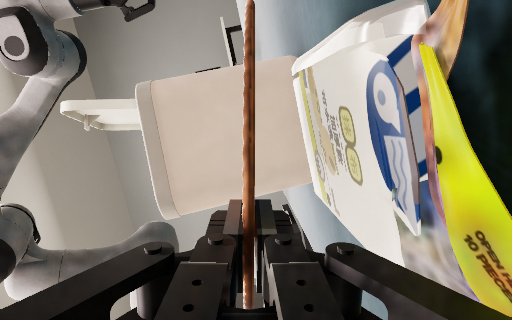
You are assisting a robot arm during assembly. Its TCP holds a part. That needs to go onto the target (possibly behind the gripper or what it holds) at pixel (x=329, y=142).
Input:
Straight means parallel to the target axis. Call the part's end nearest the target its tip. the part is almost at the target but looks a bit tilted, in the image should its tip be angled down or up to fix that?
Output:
its tip should be angled up.
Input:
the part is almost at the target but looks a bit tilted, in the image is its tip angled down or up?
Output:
its tip is angled down.
